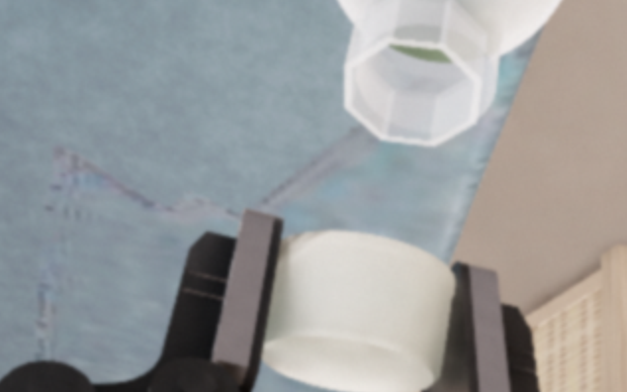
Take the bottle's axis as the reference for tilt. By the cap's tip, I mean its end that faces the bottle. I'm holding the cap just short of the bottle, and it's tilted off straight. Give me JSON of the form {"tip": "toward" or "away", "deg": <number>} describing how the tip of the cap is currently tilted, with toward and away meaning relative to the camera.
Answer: {"tip": "toward", "deg": 17}
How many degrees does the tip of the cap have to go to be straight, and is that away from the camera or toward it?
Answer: 17°, away from the camera
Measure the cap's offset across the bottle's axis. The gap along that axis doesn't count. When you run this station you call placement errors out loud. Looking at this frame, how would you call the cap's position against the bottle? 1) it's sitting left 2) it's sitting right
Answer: 1
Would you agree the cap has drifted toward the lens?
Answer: No
